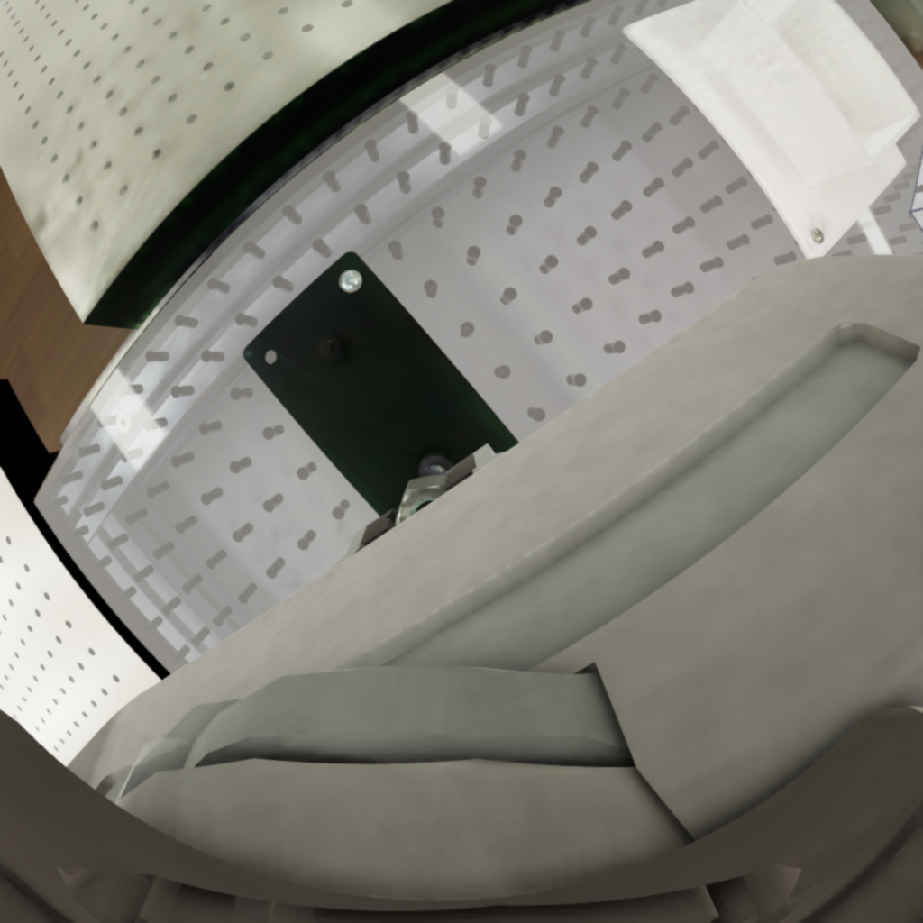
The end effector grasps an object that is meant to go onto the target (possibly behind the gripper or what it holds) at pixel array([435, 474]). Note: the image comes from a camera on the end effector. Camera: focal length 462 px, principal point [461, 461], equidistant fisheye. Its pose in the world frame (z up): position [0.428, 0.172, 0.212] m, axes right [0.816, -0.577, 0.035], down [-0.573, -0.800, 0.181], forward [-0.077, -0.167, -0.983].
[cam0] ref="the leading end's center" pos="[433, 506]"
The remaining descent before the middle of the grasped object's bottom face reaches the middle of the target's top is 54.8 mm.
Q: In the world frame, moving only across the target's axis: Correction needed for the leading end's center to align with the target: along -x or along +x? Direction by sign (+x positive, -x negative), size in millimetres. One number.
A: -1.7

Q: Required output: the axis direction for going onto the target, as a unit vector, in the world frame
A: [0.00, 0.00, -1.00]

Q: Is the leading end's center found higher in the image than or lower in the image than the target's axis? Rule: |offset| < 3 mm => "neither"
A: neither

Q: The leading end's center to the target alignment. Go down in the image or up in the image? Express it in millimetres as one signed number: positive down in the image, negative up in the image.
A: 2.3

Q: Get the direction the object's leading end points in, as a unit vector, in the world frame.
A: [0.04, 0.08, -1.00]

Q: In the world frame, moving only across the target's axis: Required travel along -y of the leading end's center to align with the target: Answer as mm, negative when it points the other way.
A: 1.6

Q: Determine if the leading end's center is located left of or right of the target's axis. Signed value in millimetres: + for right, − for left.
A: 0.5

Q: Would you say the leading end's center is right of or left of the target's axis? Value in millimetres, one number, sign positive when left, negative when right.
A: -0.5

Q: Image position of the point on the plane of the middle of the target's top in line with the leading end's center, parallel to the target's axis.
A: [436, 469]
